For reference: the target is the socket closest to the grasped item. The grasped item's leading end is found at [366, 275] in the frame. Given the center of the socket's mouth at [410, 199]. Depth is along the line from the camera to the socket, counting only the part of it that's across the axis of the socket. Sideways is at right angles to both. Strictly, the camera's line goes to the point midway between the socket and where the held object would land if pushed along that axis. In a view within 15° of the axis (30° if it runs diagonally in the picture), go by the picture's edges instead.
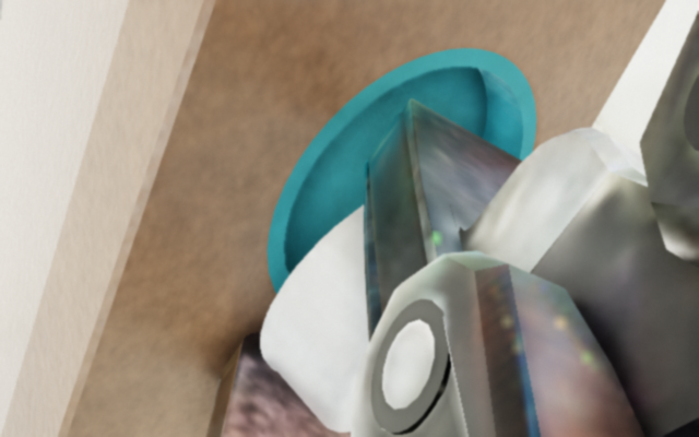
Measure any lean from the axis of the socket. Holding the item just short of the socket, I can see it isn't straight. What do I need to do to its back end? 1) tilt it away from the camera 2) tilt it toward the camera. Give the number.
2
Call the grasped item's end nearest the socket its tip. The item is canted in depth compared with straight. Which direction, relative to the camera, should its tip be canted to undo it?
Away from the camera
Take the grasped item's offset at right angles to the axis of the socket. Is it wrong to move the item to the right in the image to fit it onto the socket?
No
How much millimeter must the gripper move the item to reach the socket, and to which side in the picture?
9.1 mm to the right
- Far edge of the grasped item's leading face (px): [400, 304]
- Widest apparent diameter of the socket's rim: 295 px
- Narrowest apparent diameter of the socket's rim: 173 px
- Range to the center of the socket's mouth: 9.3 cm
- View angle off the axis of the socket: 54°
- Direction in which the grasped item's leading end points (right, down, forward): [-0.61, -0.66, 0.44]
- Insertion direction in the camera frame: [-0.54, -0.58, 0.61]
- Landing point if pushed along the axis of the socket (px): [344, 250]
